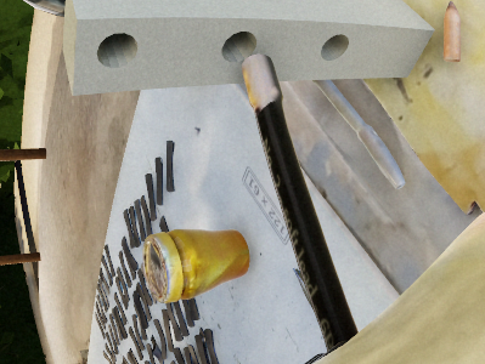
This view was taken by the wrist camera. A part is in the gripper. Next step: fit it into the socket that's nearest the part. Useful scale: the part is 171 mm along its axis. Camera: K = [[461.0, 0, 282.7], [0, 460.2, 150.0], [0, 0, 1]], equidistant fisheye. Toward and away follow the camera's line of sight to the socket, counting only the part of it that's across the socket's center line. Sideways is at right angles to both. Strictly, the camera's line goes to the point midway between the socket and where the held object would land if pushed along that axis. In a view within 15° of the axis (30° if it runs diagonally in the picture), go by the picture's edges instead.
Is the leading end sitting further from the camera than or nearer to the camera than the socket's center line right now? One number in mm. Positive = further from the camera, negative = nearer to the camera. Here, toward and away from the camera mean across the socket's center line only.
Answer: 6.8
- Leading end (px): (256, 64)
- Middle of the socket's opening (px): (239, 47)
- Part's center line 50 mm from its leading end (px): (292, 175)
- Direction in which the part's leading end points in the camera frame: [-0.25, -0.80, 0.55]
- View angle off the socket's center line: 43.6°
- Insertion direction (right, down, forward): [-0.45, -0.71, 0.54]
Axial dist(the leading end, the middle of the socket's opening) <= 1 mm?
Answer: No
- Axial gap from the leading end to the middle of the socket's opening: 5.6 mm
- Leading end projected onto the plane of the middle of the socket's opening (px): (250, 55)
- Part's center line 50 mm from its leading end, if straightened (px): (323, 161)
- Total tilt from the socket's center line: 12.2°
